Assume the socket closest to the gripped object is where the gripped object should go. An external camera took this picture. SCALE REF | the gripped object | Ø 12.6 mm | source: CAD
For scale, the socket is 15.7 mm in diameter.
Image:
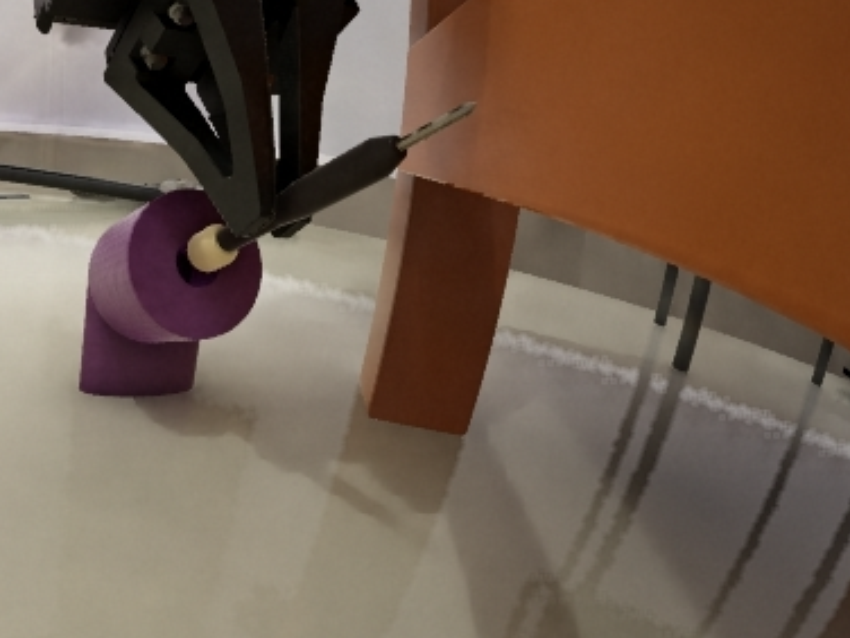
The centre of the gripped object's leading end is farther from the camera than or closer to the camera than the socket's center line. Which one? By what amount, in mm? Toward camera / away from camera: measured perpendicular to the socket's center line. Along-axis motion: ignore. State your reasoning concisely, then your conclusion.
Leading end at (202, 253), socket at (198, 262)
Gap along the axis ≈ 0.5 mm
Pushed straight in, it lands at (202, 253)
Its miss has a component of 6.2 px farther from the camera
Scale that way ≈ 2.74 px/mm
Offset = 6.2 / 2.74 = 2.3 mm
So: farther, 2.3 mm
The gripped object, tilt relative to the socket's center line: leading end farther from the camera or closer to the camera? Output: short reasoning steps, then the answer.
If it were straight, the gripped object would be seen about 28° from end-on
It's seen about 32° from end-on
Its back end leans 32 - 28 = 4° farther from the camera, so its leading end points closer to the camera
So: closer
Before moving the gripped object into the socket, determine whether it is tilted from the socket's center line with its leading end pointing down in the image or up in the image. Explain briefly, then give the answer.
Leading end at (202, 253)
50 mm back along its center line: (293, 203)
If it were straight, that would be at (291, 224)
The difference has a component of 18.5 px up in the image
At about 4.0 px/mm, that's 18.5 / 4.0 = 4.6 mm
Its back end leans asin(4.6 / 50) = 5° that way, so its leading end points down in the image
So: down
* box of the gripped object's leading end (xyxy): [185, 234, 220, 273]
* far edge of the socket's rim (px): (219, 255)
